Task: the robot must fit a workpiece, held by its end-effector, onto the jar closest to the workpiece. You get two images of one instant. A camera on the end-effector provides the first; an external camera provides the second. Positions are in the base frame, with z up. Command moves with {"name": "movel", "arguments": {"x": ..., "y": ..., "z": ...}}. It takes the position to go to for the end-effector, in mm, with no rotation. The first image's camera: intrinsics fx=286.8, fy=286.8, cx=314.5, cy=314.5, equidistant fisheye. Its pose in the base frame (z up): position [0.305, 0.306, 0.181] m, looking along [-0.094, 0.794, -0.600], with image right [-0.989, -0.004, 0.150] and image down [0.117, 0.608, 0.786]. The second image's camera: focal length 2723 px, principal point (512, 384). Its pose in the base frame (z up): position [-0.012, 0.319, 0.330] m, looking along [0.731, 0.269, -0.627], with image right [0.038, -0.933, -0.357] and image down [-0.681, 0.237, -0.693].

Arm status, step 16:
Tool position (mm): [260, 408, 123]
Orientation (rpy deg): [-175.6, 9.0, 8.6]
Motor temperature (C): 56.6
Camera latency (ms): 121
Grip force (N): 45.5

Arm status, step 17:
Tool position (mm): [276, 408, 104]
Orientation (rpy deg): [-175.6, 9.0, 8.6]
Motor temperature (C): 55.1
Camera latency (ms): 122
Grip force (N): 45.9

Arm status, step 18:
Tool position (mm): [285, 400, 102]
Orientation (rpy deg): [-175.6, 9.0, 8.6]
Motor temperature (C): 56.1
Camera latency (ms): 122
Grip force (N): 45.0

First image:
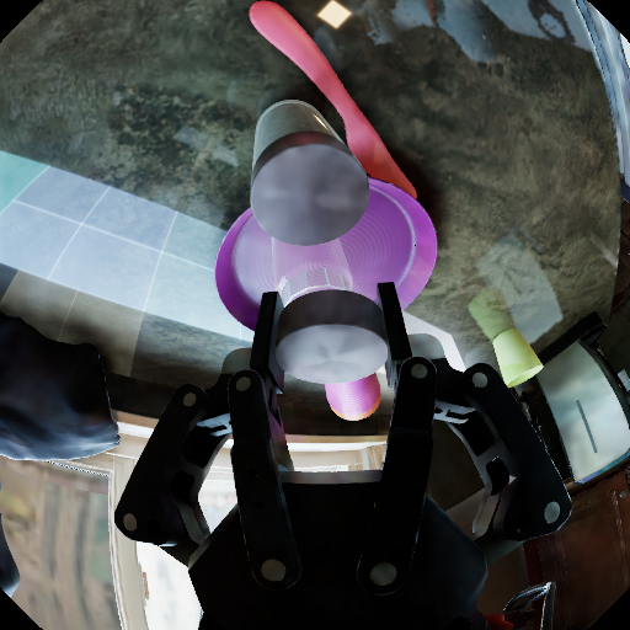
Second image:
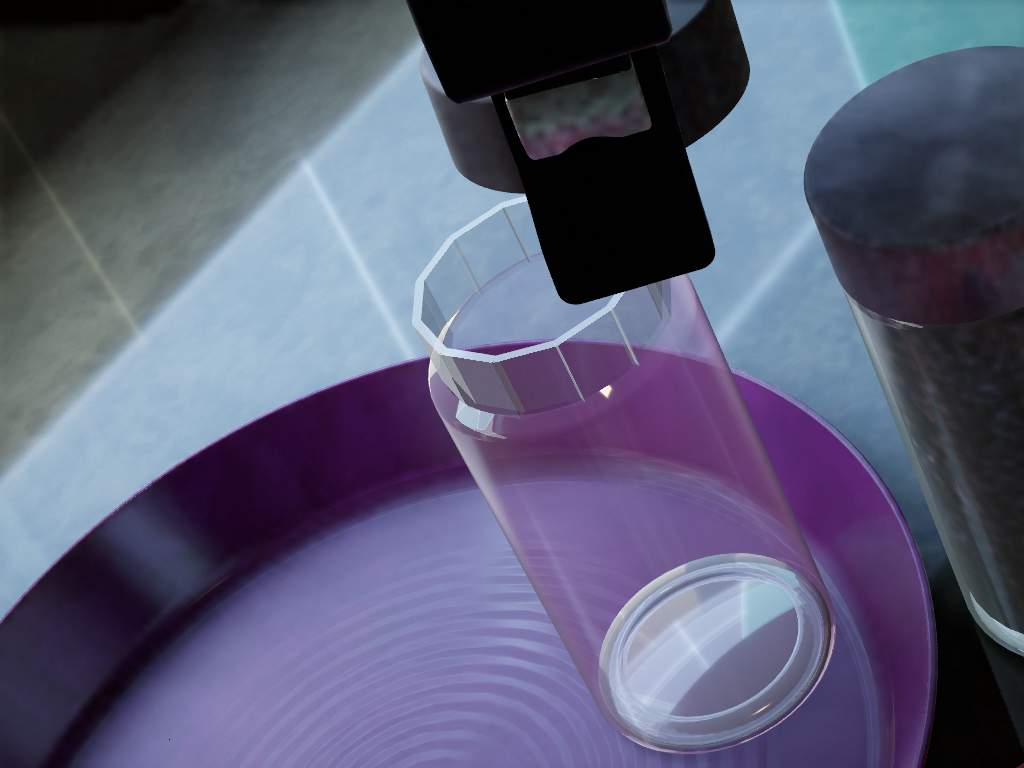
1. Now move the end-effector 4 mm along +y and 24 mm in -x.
{"name": "movel", "arguments": {"x": 261, "y": 404, "z": 102}}
